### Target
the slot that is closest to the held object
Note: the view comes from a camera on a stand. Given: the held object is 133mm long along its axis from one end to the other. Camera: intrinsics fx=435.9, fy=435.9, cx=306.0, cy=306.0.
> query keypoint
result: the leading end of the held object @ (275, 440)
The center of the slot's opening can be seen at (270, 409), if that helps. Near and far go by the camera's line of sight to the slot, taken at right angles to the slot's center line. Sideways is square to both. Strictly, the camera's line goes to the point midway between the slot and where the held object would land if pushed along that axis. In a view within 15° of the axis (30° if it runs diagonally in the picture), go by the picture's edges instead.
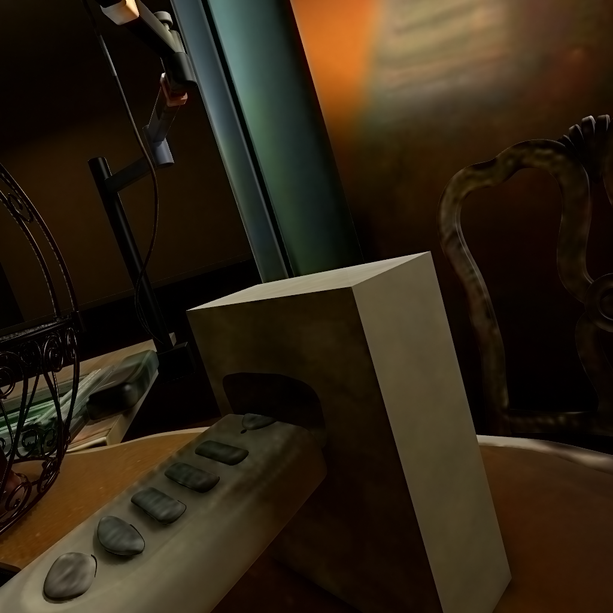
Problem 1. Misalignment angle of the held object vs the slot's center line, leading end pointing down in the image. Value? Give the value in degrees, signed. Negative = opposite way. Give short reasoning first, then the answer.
Leading end at (275, 440)
50 mm back along its center line: (141, 566)
If it were straight, that would be at (127, 541)
The difference has a component of 28.7 px down in the image
At about 4.09 px/mm, that's 28.7 / 4.09 = 7.0 mm
Its back end leans asin(7.0 / 50) = 8° that way, so its leading end points up in the image
So: -8
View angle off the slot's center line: 61°
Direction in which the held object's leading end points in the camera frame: [0.64, -0.45, 0.63]
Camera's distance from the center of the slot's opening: 14.6 cm
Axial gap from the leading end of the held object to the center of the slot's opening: 1.9 mm
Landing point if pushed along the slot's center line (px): (280, 437)
